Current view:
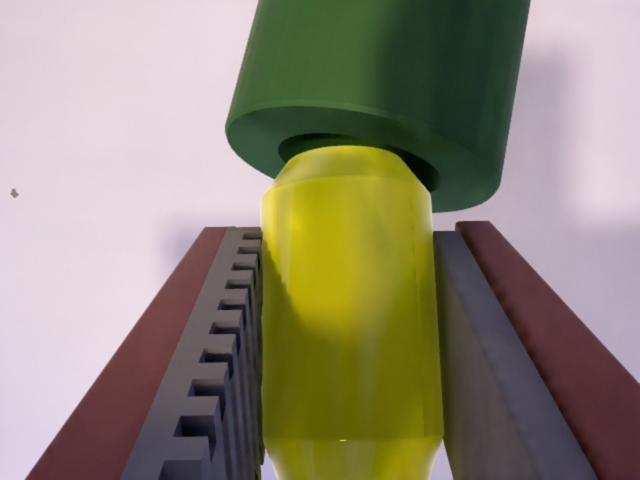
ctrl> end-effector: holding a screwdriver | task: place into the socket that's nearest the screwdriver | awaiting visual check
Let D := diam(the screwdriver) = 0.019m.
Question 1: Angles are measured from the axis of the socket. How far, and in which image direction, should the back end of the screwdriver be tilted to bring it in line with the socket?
14° to the left

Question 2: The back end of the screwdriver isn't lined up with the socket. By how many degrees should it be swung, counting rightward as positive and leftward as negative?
-14°

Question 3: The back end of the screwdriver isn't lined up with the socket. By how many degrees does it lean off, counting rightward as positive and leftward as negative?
+14°

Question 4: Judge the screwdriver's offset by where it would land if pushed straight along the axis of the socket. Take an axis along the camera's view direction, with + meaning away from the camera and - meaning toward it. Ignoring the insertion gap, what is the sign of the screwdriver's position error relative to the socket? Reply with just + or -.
-

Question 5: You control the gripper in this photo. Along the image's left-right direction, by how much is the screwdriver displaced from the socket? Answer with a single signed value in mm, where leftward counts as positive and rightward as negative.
+1.9 mm

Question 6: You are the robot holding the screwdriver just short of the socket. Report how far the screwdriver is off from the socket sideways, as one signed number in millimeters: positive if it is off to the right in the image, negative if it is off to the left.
-1.9 mm
